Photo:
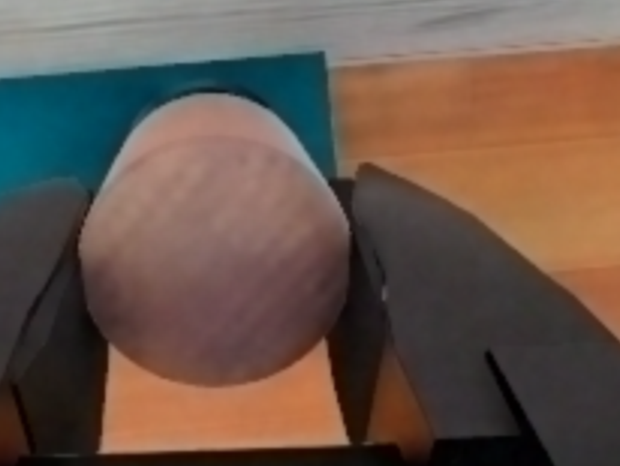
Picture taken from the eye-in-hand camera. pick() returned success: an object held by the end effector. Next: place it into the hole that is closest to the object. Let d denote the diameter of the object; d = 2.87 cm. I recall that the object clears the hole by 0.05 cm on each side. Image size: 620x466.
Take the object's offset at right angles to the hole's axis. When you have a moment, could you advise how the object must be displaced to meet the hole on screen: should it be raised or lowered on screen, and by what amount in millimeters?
Raised, 3 mm
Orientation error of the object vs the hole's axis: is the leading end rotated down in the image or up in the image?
Up
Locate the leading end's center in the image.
(212, 193)
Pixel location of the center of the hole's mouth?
(208, 168)
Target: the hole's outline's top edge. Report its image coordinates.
(207, 79)
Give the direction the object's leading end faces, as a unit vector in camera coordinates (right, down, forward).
[-0.03, -0.39, 0.92]
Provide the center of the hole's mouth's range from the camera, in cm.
11.0 cm
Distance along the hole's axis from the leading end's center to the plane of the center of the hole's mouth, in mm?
Unclear from nearly end-on: probably 15 to 27 mm. A side view would help.
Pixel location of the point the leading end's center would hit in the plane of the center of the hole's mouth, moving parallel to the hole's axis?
(209, 184)
